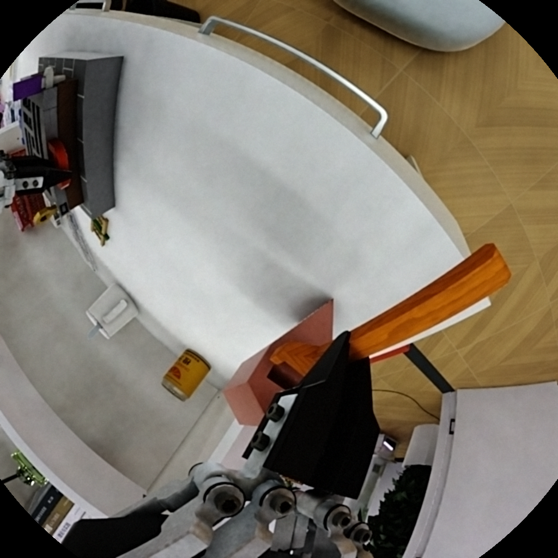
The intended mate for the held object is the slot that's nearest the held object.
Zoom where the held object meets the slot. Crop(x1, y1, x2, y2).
crop(190, 220, 500, 530)
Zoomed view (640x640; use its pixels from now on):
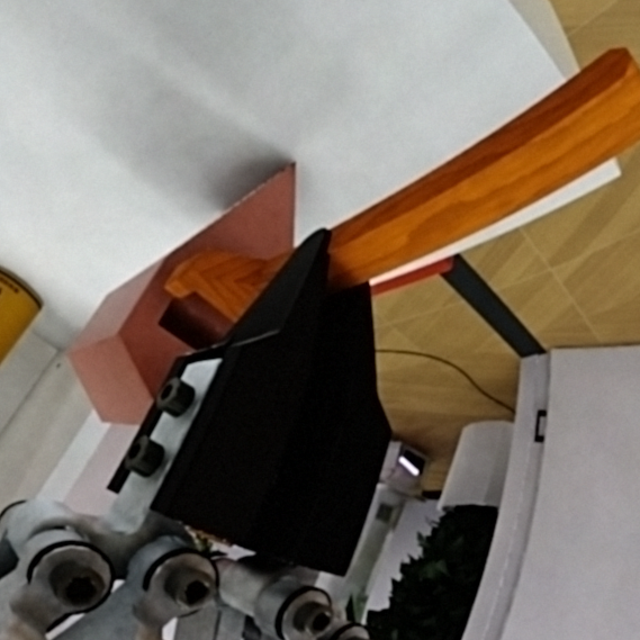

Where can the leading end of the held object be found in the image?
(213, 311)

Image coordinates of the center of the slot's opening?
(211, 341)

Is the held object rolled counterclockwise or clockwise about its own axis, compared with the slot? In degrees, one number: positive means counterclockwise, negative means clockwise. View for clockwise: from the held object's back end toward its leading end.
-3.9

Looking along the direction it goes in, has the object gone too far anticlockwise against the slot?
No

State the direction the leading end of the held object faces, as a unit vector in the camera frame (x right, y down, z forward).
[-0.45, 0.50, 0.74]

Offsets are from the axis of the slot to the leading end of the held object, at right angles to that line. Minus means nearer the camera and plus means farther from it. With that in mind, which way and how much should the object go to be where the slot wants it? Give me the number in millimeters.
+1.0 mm

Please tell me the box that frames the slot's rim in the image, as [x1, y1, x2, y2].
[157, 295, 261, 384]

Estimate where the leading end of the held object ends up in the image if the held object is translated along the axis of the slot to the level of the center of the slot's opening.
(200, 316)

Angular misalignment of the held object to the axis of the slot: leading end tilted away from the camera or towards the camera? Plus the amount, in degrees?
away, 0.7 degrees

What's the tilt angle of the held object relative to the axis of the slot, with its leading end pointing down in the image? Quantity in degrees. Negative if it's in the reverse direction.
-0.5

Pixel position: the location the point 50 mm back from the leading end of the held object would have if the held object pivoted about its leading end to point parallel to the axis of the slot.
(342, 255)

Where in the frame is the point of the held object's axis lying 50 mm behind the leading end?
(340, 257)

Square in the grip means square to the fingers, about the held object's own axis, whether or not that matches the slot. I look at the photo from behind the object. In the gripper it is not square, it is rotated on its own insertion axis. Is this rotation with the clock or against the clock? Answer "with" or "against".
with

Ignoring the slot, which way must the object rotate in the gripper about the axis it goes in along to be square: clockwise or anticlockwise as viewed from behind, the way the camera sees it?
anticlockwise

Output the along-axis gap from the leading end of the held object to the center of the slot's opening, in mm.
7.5 mm
